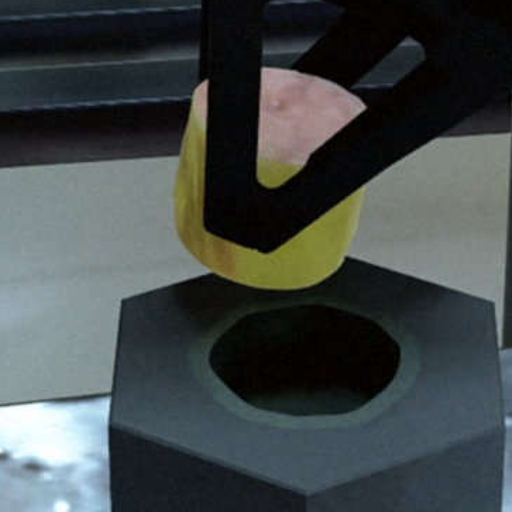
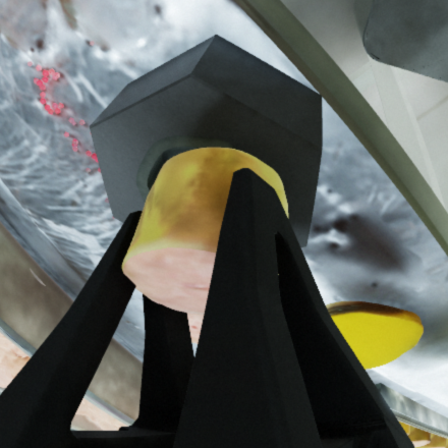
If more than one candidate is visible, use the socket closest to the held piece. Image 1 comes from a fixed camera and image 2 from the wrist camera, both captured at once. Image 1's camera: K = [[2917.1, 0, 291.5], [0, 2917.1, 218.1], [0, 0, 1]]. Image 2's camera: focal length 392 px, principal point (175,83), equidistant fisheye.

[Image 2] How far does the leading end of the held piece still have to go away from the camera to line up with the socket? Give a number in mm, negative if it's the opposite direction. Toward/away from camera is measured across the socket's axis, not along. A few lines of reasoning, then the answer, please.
Image 2: leading end at (220,186), socket at (200,192)
Image 1: leading end at (259,248), socket at (307,359)
Let g be the gap along the axis, d the offset away from image 2's camera, and s the offset to the right in image 2
s ≈ 5.0 mm
In image 2 it looks -3.6 mm out along the axis: 0.71 g + 0.7 d - 0.02 s = -3.6
In image 1 it looks 22.4 mm out along the axis: 0.83 g - 0.42 d + 0.38 s = 22.4
Solving: g = 14.6 mm, d = -19.9 mm
Final answer: +19.9

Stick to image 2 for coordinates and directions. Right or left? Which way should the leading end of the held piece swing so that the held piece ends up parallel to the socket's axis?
Right

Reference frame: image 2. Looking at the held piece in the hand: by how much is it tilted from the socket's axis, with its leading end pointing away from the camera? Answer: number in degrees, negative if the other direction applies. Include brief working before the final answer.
Leading end at (220,186)
30 mm back along its center line: (203,281)
If it were straight, that would be at (189,270)
The difference has a component of 7.1 px away from the camera
At about 2.31 px/mm, that's 7.1 / 2.31 = 3.1 mm
Its tail end leans asin(3.1 / 30) = 6° that way, so its leading end points toward the camera
Final answer: -6
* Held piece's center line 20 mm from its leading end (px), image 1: (276,163)
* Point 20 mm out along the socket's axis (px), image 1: (307,275)
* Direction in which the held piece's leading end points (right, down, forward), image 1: [-0.17, 0.85, 0.50]
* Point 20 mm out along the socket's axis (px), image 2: (182,235)
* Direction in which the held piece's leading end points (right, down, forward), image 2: [0.20, -0.57, 0.80]
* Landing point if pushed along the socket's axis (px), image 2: (230,155)
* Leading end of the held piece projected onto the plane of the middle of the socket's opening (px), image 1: (260,308)

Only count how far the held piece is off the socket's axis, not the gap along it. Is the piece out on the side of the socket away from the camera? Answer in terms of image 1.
Yes

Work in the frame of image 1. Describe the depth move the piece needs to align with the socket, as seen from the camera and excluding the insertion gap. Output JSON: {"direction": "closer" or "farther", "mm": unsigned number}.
{"direction": "closer", "mm": 18.3}
